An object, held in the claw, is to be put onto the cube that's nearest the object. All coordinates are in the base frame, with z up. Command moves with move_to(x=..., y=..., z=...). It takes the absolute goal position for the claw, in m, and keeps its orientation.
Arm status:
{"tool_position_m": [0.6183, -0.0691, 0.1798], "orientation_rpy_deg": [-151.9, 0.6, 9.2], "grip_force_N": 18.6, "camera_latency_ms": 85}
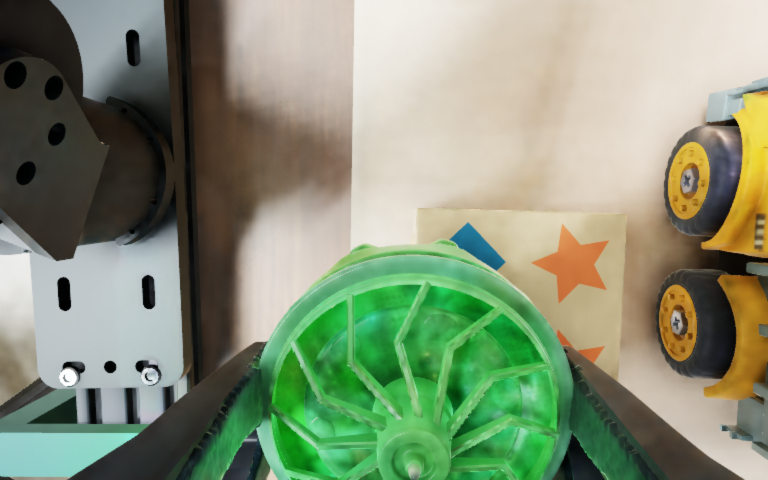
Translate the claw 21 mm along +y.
move_to(x=0.6183, y=-0.0481, z=0.1798)

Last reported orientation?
[-151.9, 0.6, 9.2]
